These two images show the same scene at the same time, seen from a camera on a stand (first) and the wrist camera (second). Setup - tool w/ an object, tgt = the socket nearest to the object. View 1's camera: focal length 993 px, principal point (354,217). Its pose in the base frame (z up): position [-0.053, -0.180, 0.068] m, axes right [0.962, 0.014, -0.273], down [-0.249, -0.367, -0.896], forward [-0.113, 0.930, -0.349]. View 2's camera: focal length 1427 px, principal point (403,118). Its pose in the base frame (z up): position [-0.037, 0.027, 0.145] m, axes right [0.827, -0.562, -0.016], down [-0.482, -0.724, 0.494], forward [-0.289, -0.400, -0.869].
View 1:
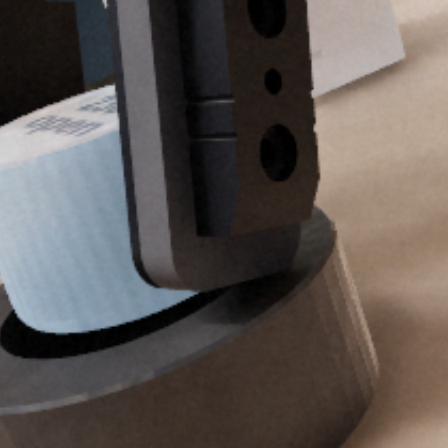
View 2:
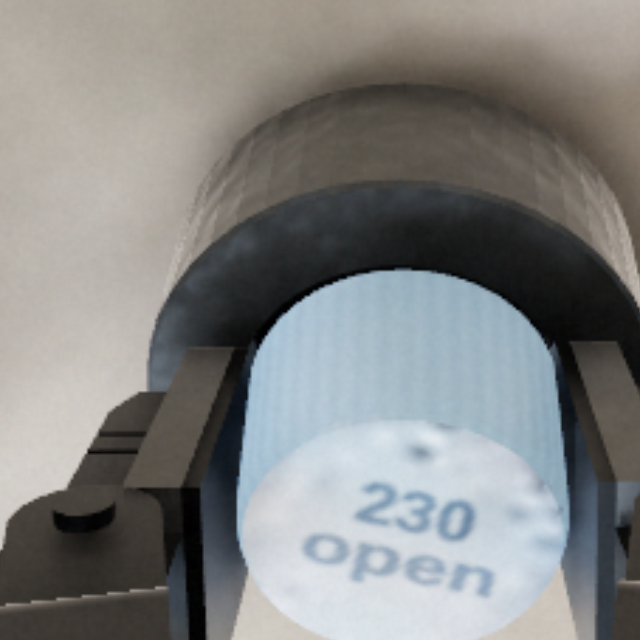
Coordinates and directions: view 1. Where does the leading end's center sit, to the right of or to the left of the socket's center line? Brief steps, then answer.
Leading end at (141,268), socket at (131,284)
Gap along the axis ≈ 1.3 mm
Pushed straight in, it lands at (144,276)
Its miss has a component of 15.0 px right
Scale that way ≈ 7.58 px/mm
Offset = 15.0 / 7.58 = 2.0 mm
Answer: right
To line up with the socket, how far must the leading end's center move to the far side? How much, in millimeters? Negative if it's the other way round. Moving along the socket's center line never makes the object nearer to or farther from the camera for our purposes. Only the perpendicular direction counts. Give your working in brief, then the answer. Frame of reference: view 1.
View 1: leading end at (141,268), socket at (131,284)
View 2: leading end at (403,390), socket at (401,398)
Let g be the gap along the axis, d the offset away from view 1's camera, and s the offset to the right in view 1
s ≈ 2.0 mm
In view 1 it looks 1.5 mm out along the axis: 0.94 g + 0.34 d = 1.5
In view 2 it looks 0.2 mm across the axis (right is positive): -0.83 d + 0.56 s = 0.2
Solving: g = 1.2 mm, d = 1.1 mm
Answer: -1.1
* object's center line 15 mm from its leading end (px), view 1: (101,167)
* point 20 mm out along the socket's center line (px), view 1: (76,147)
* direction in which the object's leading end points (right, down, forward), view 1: [0.27, 0.89, 0.36]
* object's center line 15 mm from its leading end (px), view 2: (402,488)
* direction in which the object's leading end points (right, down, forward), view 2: [0.00, -0.50, 0.87]
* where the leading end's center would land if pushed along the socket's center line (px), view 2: (403,383)
